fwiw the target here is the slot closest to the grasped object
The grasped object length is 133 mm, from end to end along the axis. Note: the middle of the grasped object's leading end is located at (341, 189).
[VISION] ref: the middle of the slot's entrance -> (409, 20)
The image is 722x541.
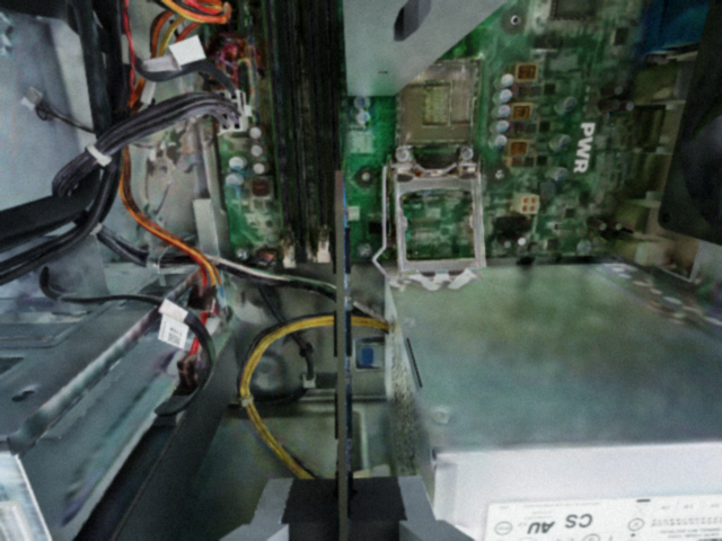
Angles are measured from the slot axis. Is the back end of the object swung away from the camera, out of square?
No
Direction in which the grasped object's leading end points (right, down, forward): [-0.01, -1.00, -0.02]
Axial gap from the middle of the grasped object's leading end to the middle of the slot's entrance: 28.5 mm
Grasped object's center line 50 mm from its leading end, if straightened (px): (347, 402)
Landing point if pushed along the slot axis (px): (337, 19)
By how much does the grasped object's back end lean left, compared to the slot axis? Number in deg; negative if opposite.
-0.5
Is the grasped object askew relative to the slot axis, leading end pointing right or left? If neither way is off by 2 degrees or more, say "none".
none
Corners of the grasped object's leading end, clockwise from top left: (335, 170), (343, 170), (346, 201), (340, 201)
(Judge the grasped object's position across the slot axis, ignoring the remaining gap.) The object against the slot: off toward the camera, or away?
toward the camera
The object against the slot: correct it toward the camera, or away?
away
